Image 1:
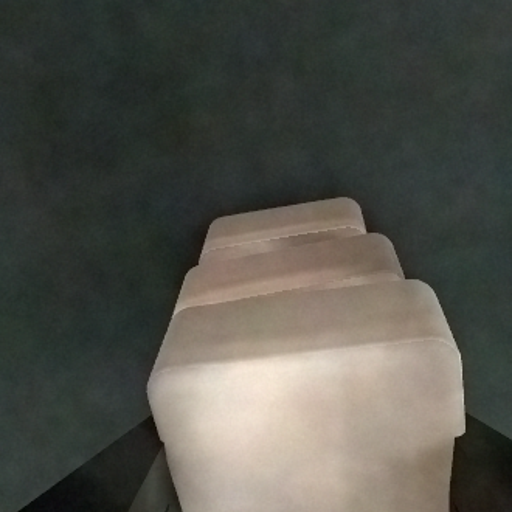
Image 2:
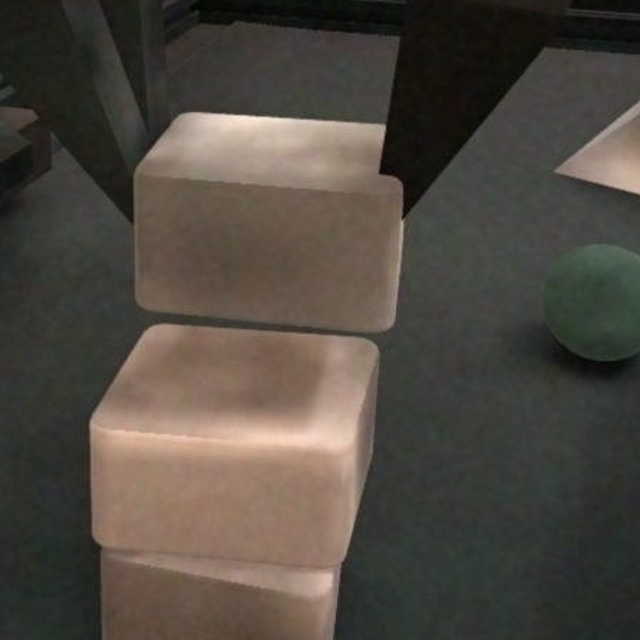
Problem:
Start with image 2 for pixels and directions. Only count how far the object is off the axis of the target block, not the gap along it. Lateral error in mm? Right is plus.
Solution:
4.1 mm
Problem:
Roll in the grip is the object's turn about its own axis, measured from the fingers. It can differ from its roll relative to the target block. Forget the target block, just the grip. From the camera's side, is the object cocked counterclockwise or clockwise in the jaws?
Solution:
counterclockwise
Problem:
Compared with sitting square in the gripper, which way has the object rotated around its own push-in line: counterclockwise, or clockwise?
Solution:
It has rotated counterclockwise, by 7 degrees.
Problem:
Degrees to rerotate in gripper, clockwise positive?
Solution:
+7°
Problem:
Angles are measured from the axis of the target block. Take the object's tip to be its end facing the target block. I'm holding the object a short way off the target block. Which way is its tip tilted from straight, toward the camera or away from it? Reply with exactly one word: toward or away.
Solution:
toward
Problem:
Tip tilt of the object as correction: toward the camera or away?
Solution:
As correction, the tip should be tilted 2° away from the camera.
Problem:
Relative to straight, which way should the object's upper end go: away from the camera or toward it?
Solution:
Its upper end should go toward the camera.
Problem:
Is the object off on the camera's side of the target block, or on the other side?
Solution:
the other side
